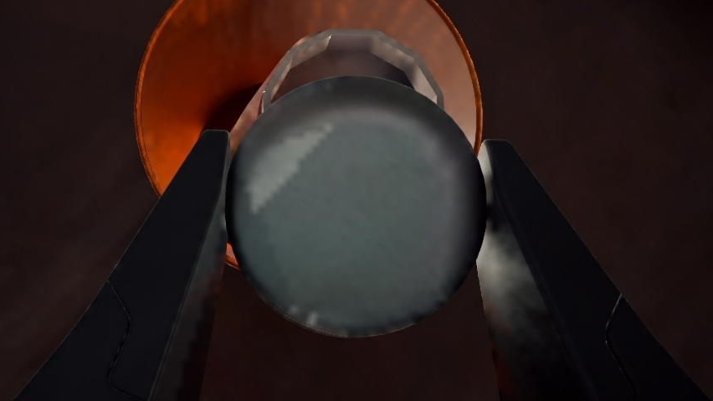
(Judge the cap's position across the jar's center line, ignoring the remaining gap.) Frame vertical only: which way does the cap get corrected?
Toward the top

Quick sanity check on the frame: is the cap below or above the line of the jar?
Below

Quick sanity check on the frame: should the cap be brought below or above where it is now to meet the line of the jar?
Above

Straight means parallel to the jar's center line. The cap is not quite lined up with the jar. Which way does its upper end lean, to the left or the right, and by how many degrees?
To the left, 4°

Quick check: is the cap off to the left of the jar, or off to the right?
It's off to the left.
